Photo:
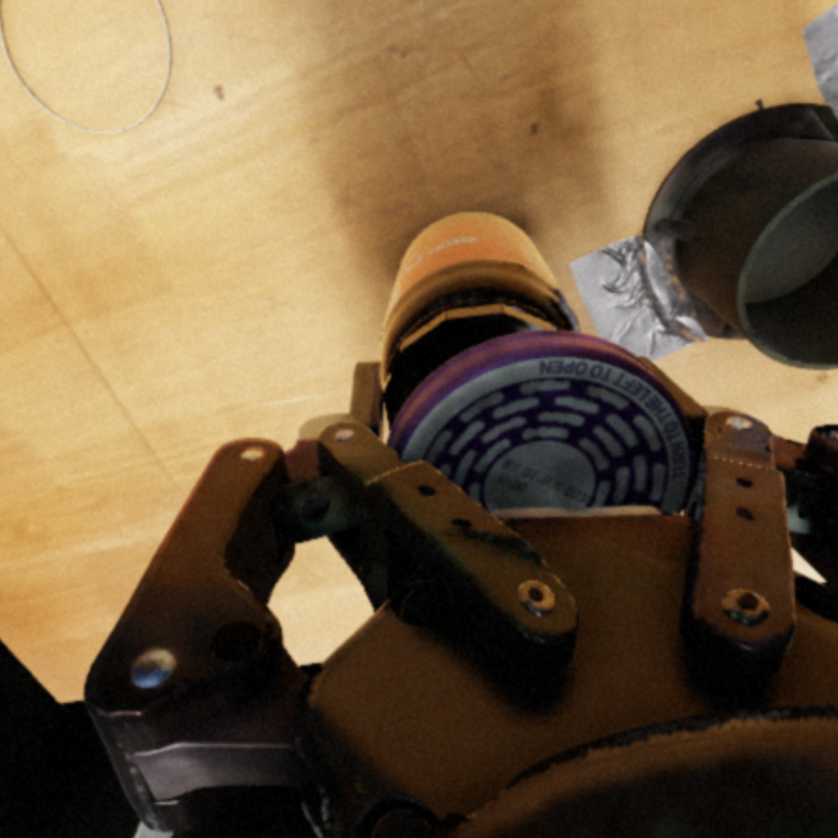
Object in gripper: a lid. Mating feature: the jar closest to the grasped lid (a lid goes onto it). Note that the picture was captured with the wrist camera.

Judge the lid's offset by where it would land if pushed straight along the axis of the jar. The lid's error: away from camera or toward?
Toward the camera.

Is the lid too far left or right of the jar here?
right

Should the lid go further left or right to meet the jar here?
left

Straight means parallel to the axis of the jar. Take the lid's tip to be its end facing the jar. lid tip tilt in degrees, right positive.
-7

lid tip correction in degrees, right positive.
7
